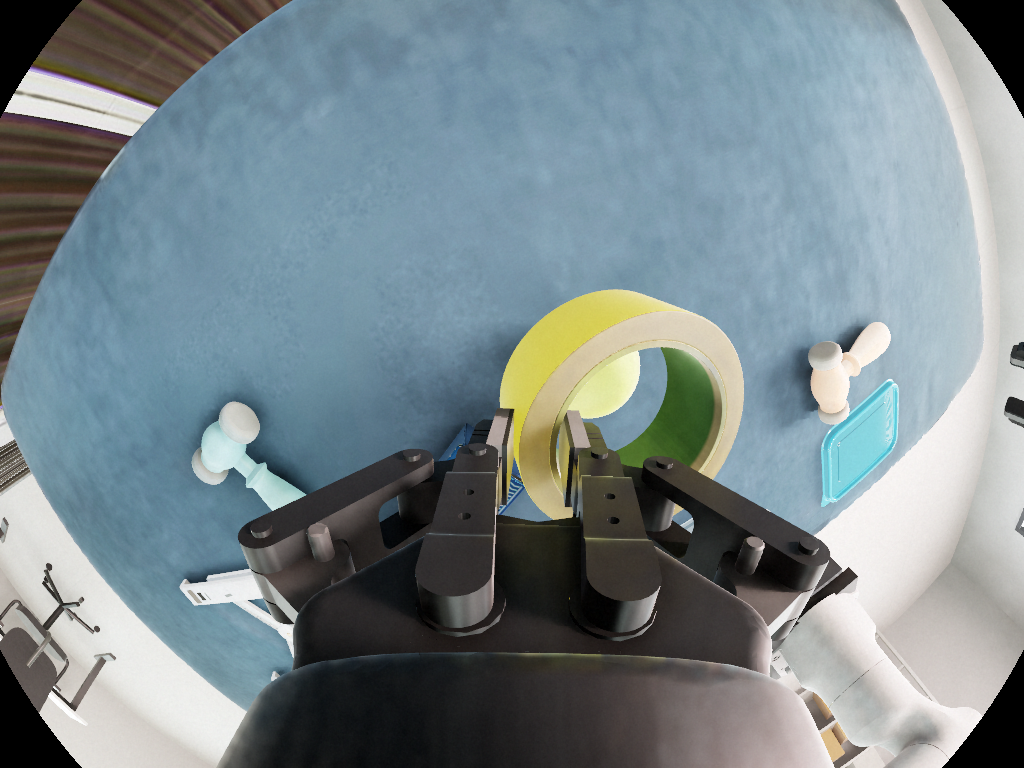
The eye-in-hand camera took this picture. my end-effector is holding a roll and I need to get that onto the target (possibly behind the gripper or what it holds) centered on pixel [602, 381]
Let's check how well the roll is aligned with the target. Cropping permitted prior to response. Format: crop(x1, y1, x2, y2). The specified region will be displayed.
crop(450, 280, 720, 550)
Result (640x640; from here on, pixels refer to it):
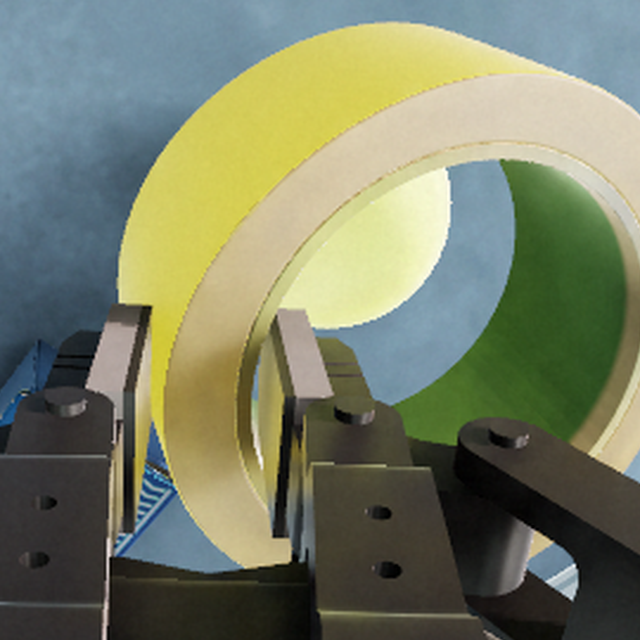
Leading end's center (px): (361, 263)
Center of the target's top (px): (362, 240)
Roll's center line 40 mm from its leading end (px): (443, 348)
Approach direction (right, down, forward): [-0.08, -0.30, 0.95]
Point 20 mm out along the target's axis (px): (389, 268)
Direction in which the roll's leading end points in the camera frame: [-0.17, -0.36, 0.92]
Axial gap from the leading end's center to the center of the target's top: 17.1 mm
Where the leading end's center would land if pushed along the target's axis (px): (340, 239)
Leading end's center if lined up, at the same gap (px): (385, 263)

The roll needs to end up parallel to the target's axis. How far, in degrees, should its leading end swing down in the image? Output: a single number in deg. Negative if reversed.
3.9

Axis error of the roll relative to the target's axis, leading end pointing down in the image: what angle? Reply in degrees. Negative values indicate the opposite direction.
-3.9

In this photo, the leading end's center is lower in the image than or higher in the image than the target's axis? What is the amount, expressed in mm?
Higher, 0.3 mm

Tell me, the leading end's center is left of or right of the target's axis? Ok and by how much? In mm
Left, 5.3 mm
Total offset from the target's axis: 5.3 mm
